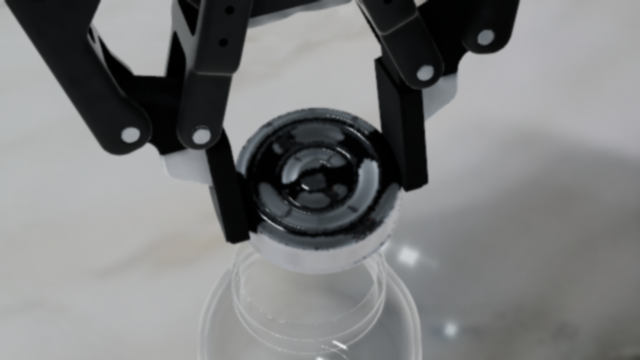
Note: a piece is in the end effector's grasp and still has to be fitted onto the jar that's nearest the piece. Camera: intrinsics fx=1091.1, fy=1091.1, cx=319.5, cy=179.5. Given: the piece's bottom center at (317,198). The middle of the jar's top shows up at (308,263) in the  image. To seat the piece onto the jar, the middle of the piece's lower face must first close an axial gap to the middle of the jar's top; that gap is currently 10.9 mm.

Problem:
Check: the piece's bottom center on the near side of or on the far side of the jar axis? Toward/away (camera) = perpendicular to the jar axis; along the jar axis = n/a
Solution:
far side

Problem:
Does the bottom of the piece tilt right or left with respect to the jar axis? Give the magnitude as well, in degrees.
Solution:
right, 1 degree

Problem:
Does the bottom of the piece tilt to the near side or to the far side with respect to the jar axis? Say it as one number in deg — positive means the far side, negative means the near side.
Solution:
9

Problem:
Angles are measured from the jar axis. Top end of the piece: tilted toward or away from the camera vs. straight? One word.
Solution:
toward

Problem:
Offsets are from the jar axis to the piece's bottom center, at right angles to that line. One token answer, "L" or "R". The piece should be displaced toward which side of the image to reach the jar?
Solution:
L
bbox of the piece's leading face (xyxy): [233, 127, 402, 274]
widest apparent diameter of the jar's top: 153 px
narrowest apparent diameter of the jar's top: 123 px
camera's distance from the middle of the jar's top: 33.9 cm
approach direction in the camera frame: [0.00, 0.65, 0.76]
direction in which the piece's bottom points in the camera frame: [0.02, 0.51, 0.86]
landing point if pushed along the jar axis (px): (317,220)
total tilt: 9 degrees
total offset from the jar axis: 17 mm
